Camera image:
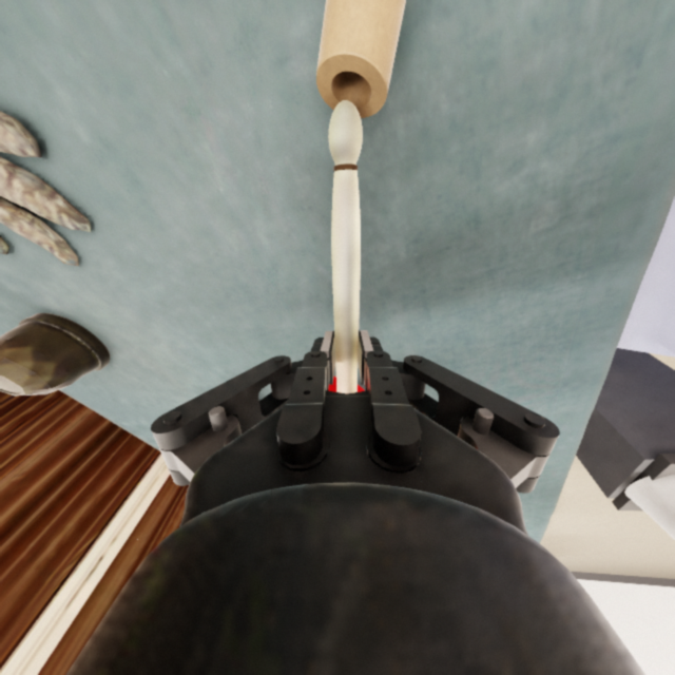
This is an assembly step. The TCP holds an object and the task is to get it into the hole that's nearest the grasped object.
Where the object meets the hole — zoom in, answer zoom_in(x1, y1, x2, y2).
zoom_in(250, 0, 500, 250)
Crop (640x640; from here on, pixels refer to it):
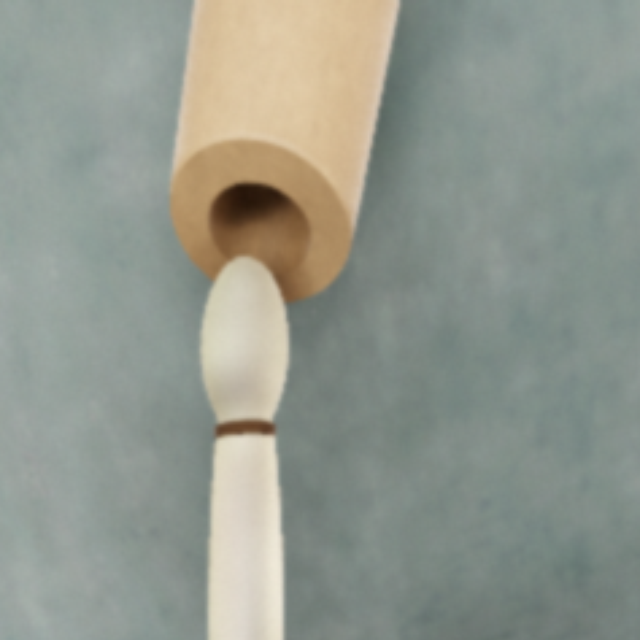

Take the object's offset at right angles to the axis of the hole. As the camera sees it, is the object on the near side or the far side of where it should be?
the far side

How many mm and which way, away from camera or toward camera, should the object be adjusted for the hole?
3 mm toward the camera.

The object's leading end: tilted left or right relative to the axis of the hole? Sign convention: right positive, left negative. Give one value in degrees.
-13

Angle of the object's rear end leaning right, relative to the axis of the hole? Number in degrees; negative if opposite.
13

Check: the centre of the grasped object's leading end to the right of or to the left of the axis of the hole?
Left

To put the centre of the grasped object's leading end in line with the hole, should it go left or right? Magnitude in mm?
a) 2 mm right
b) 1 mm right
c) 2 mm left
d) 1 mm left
a

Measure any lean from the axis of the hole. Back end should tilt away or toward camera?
toward

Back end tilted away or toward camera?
away
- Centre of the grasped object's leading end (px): (244, 258)
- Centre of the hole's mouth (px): (259, 233)
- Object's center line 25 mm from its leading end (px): (245, 449)
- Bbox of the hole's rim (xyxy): [208, 182, 311, 276]
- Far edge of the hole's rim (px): (252, 273)
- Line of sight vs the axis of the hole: 56 deg
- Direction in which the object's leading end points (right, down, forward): [-0.03, -0.86, -0.51]
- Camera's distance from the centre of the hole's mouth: 13.2 cm
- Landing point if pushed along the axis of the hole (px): (246, 246)
